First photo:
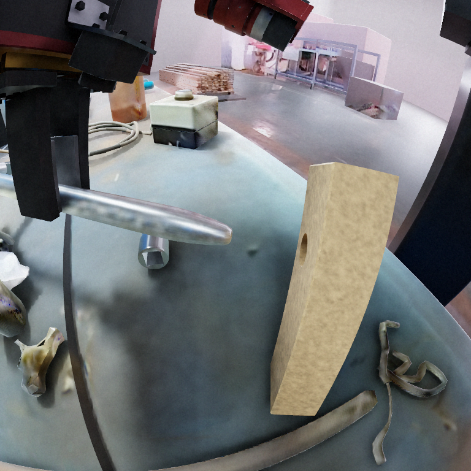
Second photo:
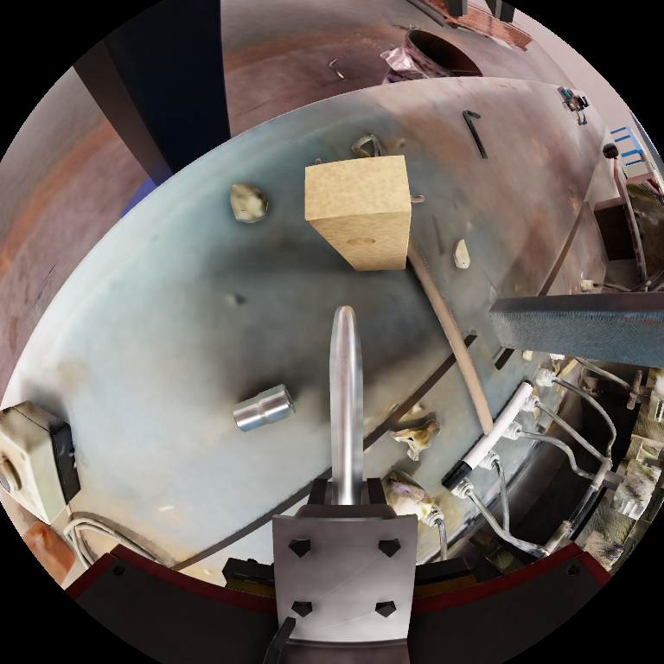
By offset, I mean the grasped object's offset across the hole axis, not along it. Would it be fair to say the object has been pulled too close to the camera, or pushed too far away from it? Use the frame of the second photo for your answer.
pushed
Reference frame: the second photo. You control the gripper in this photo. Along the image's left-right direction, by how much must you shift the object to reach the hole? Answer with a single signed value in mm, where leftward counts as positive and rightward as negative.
-8 mm
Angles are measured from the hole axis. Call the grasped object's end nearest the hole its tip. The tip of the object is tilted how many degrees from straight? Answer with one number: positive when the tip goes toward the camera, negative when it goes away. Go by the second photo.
-5.8°
